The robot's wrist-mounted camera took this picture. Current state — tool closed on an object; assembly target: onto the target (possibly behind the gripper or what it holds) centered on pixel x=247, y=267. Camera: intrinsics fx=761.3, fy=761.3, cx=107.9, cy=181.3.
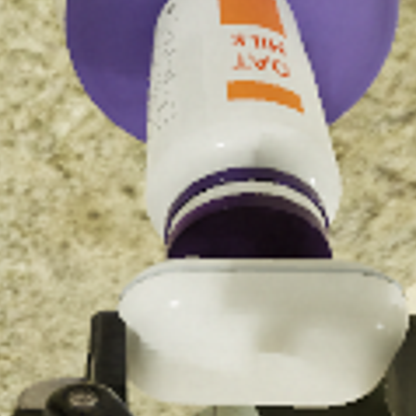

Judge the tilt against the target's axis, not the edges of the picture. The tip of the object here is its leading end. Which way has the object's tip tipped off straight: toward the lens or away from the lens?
Toward the lens, by 9°.
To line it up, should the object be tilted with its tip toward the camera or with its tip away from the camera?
Tilt it 9° with its tip away from the camera.
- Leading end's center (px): (252, 299)
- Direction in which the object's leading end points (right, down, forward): [0.03, -0.76, 0.65]
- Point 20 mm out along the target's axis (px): (255, 336)
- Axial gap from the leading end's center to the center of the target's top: 9.6 mm
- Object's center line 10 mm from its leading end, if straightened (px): (256, 335)
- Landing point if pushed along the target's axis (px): (248, 267)
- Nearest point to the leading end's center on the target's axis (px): (251, 299)
